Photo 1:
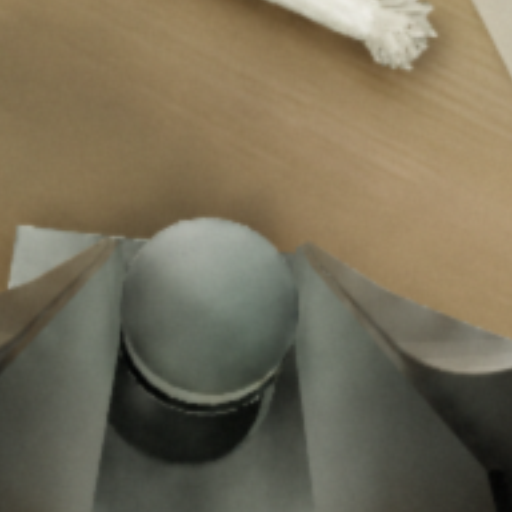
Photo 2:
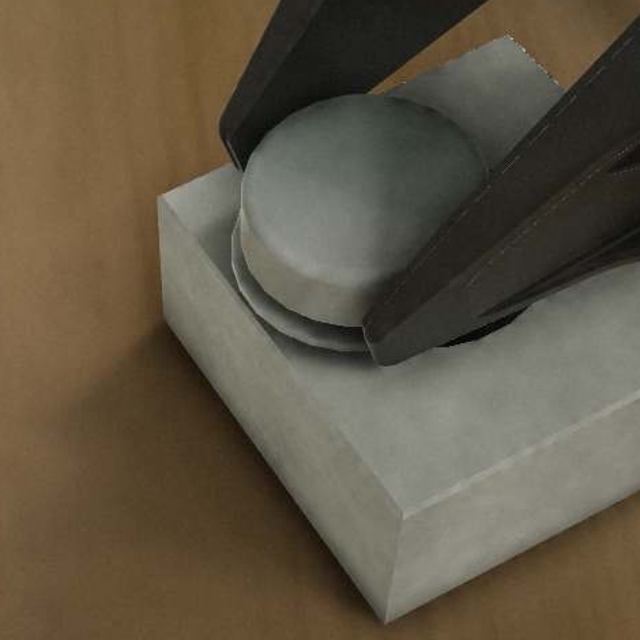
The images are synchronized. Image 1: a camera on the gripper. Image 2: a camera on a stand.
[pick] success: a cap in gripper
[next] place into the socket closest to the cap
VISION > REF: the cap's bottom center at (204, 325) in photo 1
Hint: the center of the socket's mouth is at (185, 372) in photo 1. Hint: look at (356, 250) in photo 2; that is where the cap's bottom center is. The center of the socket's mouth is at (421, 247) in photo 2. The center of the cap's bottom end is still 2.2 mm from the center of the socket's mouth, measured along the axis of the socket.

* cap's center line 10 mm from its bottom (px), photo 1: (210, 309)
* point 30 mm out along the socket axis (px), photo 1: (215, 333)
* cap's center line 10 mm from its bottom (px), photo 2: (363, 201)
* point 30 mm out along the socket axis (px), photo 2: (447, 76)
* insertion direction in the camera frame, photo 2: [0.11, 0.55, 0.83]
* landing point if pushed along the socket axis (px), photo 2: (355, 261)
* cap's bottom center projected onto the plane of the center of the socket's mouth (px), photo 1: (202, 328)

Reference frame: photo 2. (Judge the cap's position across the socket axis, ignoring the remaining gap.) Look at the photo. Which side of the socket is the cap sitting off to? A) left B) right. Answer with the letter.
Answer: A

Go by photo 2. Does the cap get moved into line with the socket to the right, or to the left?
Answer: right

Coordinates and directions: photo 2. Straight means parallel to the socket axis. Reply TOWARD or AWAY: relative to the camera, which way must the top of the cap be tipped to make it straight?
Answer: AWAY

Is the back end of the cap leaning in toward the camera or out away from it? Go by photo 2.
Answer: toward

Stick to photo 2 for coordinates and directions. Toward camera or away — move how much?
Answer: 3.2 mm away from the camera.

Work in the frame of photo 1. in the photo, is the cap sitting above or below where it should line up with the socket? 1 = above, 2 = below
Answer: 1

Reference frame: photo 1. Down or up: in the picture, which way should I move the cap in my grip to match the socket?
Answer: down
